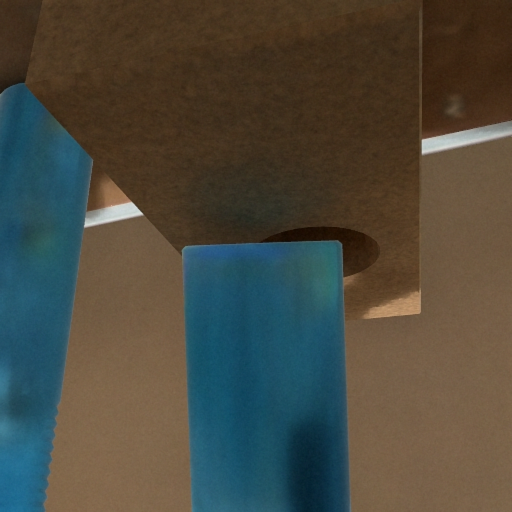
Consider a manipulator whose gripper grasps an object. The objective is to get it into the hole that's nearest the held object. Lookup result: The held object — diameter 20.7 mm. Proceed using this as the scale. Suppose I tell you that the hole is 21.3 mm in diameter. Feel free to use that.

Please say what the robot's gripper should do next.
Swing the object's rear end 26.2° closer to the camera, pivoting on its leading end. Shift the object 7.5 mm right and 18.5 mm farther from the camera. Then slide it straight in.
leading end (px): [261, 243]
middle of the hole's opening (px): [314, 257]
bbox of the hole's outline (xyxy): [249, 226, 379, 281]
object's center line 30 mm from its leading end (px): [269, 471]
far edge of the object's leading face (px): [265, 243]
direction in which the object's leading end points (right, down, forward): [-0.04, -1.00, -0.02]
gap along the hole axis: 6.2 mm
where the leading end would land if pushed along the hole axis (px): [260, 202]
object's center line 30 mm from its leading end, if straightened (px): [266, 493]
